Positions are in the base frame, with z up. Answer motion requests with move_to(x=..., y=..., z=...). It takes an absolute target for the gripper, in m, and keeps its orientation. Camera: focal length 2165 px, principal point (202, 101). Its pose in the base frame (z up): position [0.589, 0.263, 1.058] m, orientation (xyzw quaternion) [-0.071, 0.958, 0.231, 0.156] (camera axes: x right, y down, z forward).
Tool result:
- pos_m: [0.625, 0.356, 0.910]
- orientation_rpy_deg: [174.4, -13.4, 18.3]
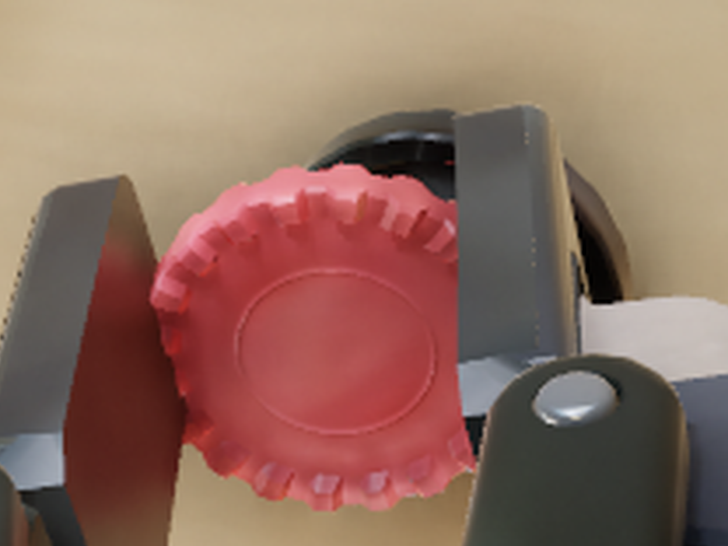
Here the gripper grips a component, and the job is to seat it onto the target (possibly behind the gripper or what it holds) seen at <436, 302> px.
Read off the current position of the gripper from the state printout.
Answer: [0.625, 0.356, 0.910]
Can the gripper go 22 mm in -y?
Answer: move_to(x=0.625, y=0.334, z=0.910)
